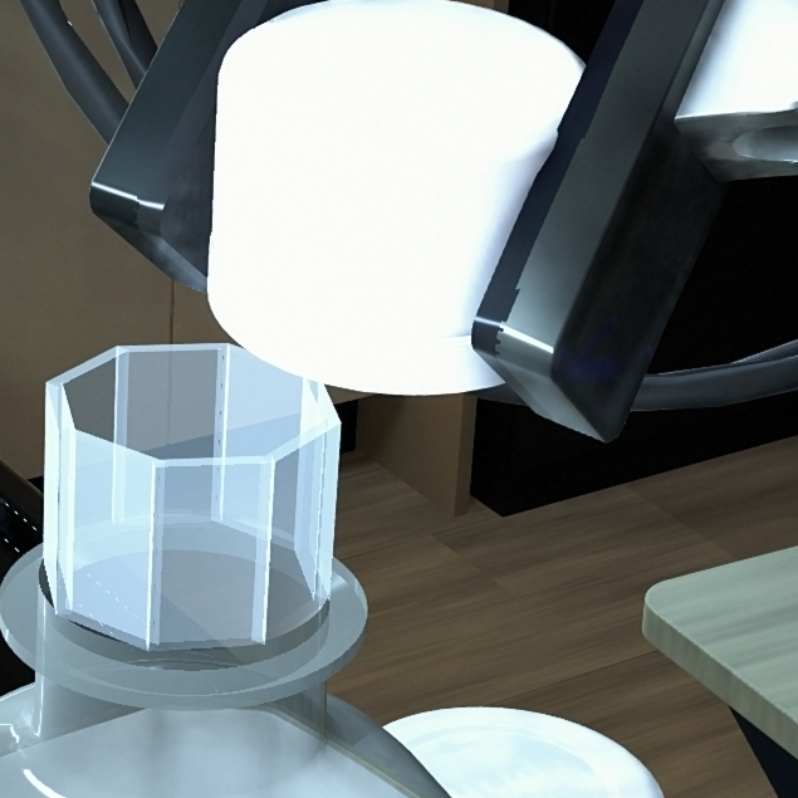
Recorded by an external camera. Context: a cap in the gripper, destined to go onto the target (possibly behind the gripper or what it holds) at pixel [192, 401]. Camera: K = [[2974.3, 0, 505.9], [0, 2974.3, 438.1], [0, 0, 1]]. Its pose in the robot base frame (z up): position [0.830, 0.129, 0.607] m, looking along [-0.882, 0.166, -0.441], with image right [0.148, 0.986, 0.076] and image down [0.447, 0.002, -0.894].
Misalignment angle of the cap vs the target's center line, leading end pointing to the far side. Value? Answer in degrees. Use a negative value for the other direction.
6

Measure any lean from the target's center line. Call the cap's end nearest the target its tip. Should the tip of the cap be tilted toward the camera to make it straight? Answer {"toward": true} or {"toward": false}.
{"toward": true}

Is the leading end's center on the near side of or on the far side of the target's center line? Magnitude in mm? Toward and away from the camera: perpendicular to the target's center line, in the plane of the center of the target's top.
8.7 mm to the near side

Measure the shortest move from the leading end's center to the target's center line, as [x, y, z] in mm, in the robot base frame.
[-10.4, -16.2, 0.0]

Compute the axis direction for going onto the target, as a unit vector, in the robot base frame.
[0.00, 0.00, -1.00]

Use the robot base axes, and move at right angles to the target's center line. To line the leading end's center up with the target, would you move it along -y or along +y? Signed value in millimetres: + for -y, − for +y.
16.2

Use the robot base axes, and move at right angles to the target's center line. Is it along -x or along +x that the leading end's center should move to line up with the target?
-x
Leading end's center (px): [398, 298]
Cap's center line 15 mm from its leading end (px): [408, 138]
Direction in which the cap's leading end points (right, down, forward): [-0.08, 0.84, 0.53]
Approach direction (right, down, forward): [-0.08, 0.89, 0.44]
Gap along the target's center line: 14.6 mm
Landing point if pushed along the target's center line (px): [388, 454]
